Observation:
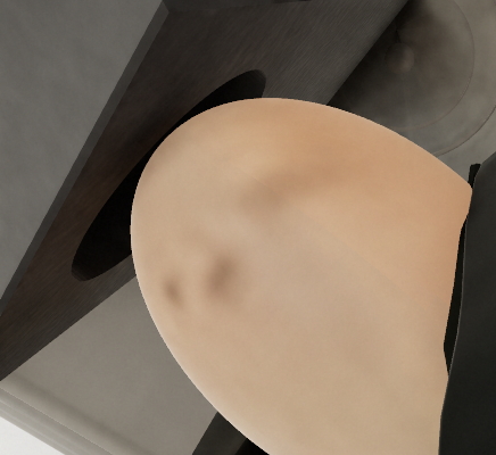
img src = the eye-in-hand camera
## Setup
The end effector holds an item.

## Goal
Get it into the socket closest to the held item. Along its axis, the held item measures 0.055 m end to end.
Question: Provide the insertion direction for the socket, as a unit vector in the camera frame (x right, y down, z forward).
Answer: [-0.75, -0.65, -0.09]
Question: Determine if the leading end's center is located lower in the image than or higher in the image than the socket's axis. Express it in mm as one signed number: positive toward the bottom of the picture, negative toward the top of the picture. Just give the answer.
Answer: -2.3
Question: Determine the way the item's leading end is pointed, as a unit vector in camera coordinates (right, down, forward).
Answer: [-0.72, -0.65, -0.23]
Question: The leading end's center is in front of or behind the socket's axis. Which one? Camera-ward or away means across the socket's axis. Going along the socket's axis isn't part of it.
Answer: In front
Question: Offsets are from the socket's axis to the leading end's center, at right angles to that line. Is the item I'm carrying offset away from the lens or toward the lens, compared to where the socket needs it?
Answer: It's offset toward the lens.
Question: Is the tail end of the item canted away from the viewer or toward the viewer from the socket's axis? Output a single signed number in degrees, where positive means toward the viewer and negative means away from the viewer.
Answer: -8
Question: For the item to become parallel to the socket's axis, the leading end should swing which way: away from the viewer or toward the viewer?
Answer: Away
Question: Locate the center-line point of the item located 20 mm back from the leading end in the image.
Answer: (311, 267)
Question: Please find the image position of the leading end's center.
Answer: (164, 141)
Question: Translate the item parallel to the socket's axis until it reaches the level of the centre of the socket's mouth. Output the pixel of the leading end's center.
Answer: (156, 134)
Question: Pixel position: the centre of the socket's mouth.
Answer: (176, 178)
